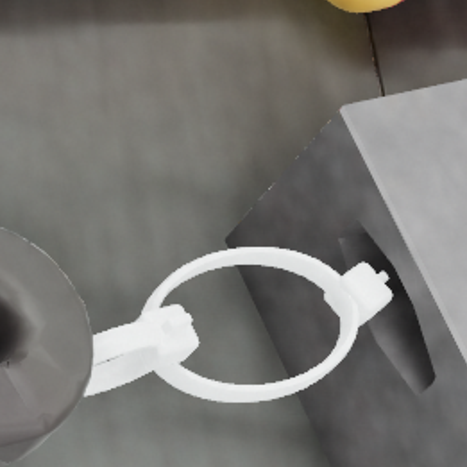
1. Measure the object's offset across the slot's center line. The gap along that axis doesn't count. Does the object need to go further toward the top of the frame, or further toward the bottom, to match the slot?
Further toward the bottom
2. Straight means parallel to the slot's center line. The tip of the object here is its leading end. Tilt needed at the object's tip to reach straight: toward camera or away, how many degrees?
Toward, 2°
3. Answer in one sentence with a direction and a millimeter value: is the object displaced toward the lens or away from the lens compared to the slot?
It is displaced 1 mm toward the lens.
